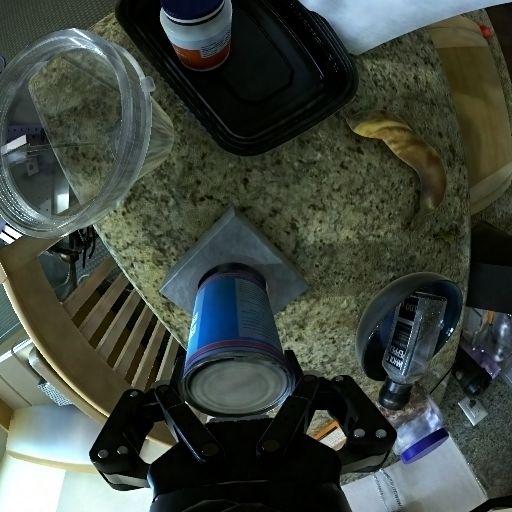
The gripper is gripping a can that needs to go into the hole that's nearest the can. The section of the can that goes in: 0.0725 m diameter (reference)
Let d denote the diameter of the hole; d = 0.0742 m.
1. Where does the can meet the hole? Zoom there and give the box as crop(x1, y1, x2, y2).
crop(120, 190, 330, 400)
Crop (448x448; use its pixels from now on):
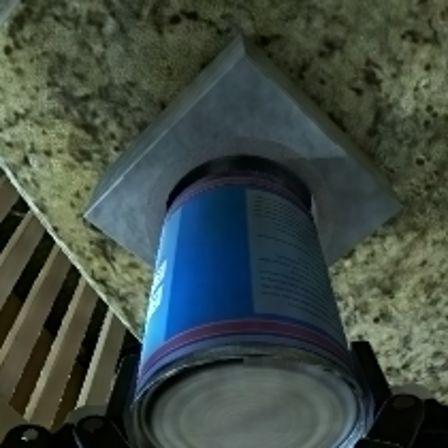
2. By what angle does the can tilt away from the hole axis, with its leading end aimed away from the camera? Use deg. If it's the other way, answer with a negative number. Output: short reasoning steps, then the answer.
Leading end at (239, 235)
50 mm back along its center line: (242, 304)
If it were straight, that would be at (243, 305)
The difference has a component of 1.1 px closer to the camera
At about 1.85 px/mm, that's 1.1 / 1.85 = 0.6 mm
Its tail end leans asin(0.6 / 50) = 1° that way, so its leading end points farther from the camera
=> 1
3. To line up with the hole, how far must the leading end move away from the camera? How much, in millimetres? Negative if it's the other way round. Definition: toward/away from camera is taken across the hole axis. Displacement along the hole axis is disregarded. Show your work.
Leading end at (239, 235), hole at (240, 224)
Gap along the axis ≈ 4.7 mm
Pushed straight in, it lands at (238, 230)
Its miss has a component of 6.1 px farther from the camera
Scale that way ≈ 1.73 px/mm
Offset = 6.1 / 1.73 = 3.5 mm
=> -3.5
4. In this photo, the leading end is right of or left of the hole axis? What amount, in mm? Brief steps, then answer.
Leading end at (239, 235), hole at (240, 224)
Gap along the axis ≈ 4.7 mm
Pushed straight in, it lands at (238, 230)
Its miss has a component of 2.1 px left
Scale that way ≈ 2.07 px/mm
Offset = 2.1 / 2.07 = 1.0 mm
=> left, 1.0 mm
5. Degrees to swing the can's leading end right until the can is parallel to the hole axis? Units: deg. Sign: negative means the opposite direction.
-1
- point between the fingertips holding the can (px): (246, 361)
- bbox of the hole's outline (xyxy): [163, 154, 316, 283]
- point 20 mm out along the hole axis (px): (242, 248)
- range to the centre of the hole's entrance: 25.7 cm
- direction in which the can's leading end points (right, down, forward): [-0.11, -0.40, 0.91]
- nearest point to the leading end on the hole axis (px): (240, 229)
